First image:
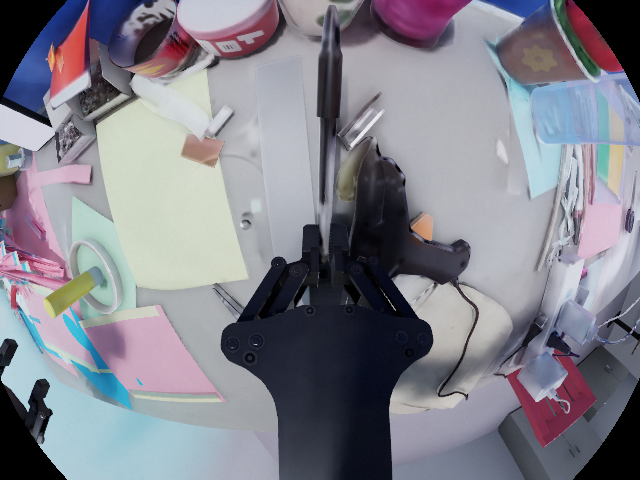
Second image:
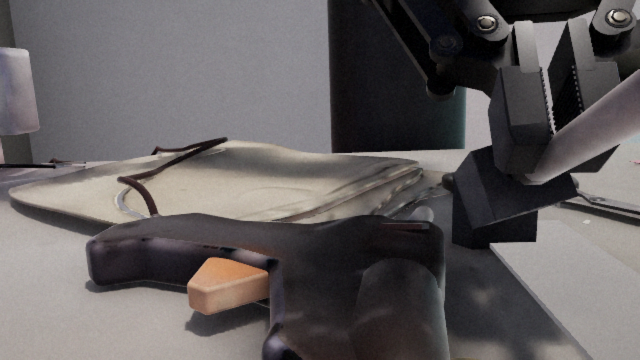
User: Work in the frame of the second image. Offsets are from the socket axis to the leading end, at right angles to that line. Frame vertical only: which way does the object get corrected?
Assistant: Toward the top
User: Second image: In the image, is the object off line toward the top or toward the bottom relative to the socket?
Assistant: Toward the bottom
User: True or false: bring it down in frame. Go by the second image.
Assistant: False
